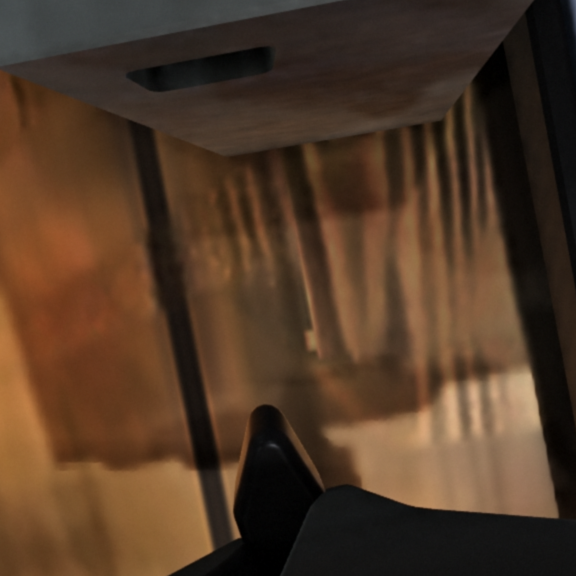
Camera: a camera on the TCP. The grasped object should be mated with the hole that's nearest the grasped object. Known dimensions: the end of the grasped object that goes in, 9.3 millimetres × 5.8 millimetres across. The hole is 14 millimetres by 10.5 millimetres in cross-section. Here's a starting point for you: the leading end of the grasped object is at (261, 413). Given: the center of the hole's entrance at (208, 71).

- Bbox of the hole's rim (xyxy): [127, 46, 275, 91]
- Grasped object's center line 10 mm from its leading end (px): (283, 506)
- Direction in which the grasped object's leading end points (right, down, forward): [-0.20, -0.95, -0.25]
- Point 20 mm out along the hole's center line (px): (243, 280)
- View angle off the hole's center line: 77.3 deg
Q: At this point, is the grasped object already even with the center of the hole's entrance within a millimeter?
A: No
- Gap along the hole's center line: 32 mm
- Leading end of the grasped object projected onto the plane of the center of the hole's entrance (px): (202, 60)
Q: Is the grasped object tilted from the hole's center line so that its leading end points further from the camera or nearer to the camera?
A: Nearer
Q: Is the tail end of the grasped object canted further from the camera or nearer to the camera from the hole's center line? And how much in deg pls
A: Further, 7.7 deg
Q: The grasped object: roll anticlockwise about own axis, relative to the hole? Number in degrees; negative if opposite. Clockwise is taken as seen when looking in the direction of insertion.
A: -3.7
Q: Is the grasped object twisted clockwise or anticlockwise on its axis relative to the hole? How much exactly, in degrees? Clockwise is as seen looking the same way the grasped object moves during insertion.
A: Clockwise, 3.7 deg
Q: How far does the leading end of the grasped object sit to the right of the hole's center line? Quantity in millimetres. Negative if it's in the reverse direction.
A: 0
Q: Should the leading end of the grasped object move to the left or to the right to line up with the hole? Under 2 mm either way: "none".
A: none
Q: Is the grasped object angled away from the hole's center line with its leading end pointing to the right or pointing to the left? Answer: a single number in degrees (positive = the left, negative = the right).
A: 3.4
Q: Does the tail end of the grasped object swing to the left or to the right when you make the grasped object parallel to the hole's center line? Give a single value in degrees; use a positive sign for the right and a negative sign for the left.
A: -3.4
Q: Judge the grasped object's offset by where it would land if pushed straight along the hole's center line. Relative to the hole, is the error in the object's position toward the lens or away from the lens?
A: Toward the lens
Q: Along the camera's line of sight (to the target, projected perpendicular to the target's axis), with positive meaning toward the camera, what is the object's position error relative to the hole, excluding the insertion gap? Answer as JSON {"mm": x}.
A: {"mm": 4}
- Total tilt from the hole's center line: 8.4 deg
